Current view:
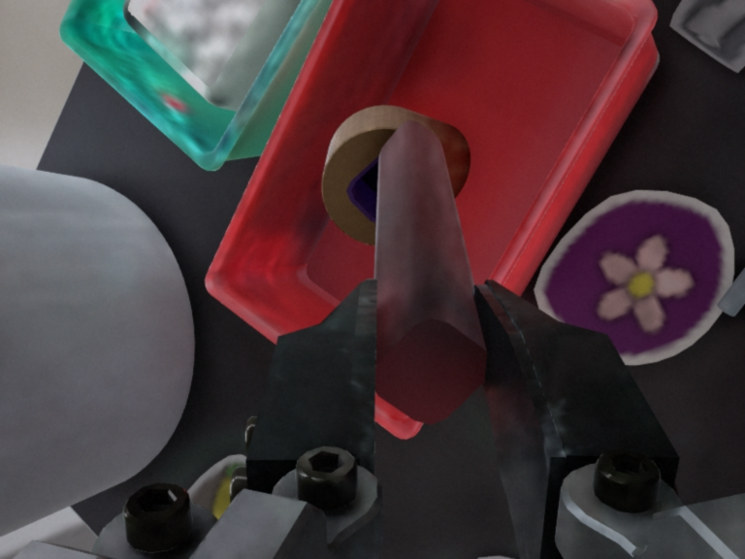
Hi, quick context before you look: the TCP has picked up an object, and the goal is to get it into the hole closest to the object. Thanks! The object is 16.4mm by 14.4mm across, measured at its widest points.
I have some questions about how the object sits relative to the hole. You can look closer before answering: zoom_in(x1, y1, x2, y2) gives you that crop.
zoom_in(280, 10, 520, 250)
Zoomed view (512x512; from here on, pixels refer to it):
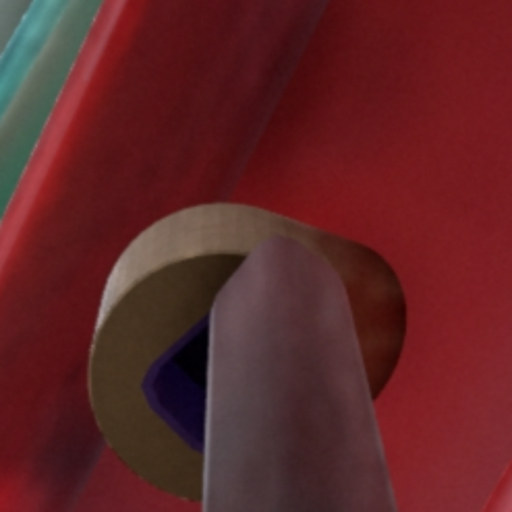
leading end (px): (278, 302)
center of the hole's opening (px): (222, 383)
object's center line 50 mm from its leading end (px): (289, 427)
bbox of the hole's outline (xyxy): [154, 315, 291, 448]
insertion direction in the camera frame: [0.02, -0.45, 0.89]
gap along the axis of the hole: 0.7 mm
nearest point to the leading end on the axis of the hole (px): (222, 384)
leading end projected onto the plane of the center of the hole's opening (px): (277, 300)

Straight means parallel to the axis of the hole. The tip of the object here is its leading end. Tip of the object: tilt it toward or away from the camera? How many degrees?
Toward, 2°

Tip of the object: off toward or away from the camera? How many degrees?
Away, 2°

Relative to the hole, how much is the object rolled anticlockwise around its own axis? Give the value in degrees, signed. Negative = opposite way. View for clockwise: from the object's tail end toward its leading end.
8

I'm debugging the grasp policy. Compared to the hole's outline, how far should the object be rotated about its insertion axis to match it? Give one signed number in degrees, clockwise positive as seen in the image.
8°

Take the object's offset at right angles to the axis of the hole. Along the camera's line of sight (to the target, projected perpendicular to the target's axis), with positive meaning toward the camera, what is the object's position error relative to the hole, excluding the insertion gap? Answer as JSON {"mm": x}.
{"mm": 11.7}

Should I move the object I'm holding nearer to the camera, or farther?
I should move it farther.
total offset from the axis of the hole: 14.2 mm
